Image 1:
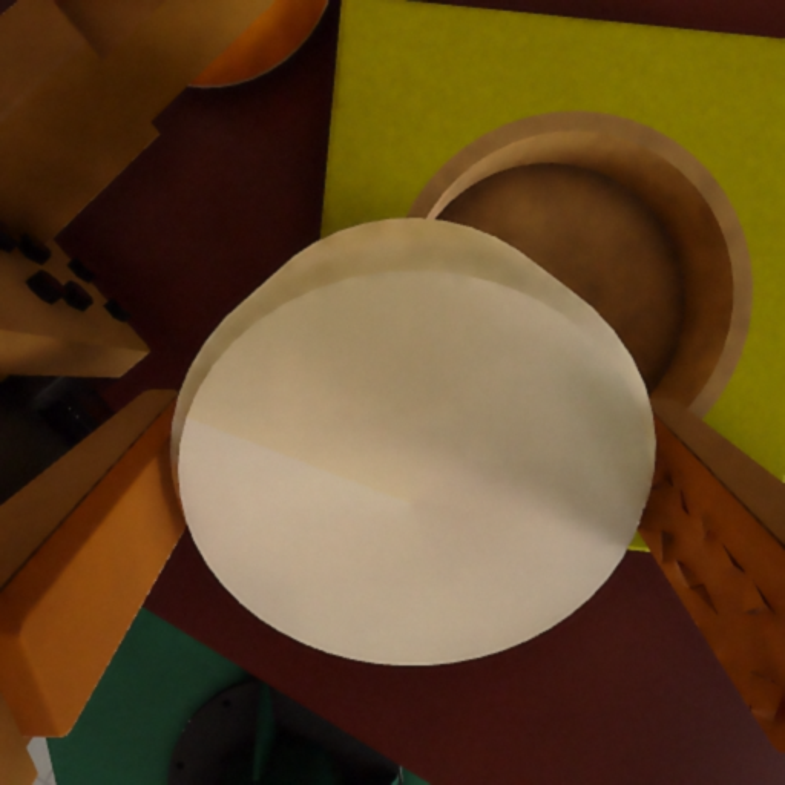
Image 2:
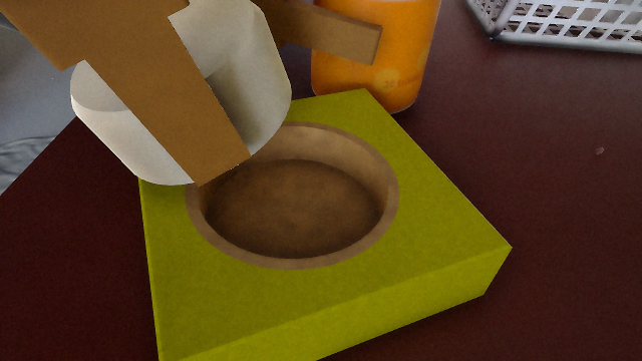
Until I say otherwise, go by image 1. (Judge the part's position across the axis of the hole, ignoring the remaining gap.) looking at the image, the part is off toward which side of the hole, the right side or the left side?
the left side
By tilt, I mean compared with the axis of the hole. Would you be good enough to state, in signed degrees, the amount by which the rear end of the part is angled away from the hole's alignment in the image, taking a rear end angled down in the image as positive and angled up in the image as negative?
+18.8°
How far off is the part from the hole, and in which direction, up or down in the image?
15.7 mm down
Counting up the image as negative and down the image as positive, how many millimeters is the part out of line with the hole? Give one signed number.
+15.7 mm
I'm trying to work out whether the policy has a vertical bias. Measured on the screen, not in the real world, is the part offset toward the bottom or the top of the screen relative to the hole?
Bottom
